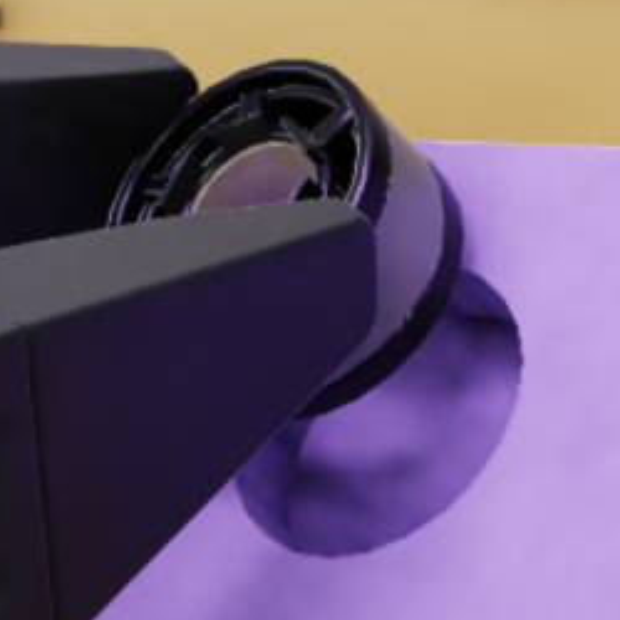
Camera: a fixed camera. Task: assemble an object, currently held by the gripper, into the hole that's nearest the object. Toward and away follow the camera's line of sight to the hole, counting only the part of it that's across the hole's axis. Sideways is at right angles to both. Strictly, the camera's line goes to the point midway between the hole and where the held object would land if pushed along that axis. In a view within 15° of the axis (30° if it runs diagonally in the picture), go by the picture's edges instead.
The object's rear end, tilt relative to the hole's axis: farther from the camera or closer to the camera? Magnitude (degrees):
0.7° farther

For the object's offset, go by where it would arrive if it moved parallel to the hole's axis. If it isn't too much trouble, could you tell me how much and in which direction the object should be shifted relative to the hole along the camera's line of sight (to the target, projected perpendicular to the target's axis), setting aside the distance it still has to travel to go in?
11.8 mm toward the camera

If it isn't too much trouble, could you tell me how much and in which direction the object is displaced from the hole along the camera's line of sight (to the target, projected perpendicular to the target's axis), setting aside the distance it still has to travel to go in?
11.8 mm away from the camera

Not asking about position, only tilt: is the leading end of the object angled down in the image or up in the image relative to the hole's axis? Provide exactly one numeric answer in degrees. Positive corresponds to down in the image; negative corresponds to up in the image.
-1.3
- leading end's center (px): x=330, y=282
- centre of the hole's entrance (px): x=373, y=406
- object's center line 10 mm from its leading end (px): x=261, y=219
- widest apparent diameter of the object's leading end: 313 px
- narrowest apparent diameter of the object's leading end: 209 px
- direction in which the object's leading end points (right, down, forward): [0.52, 0.45, 0.72]
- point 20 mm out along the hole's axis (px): x=235, y=276
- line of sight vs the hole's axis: 45.0°
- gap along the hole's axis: 1.8 mm
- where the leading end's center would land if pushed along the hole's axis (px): x=341, y=294
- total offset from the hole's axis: 12.7 mm
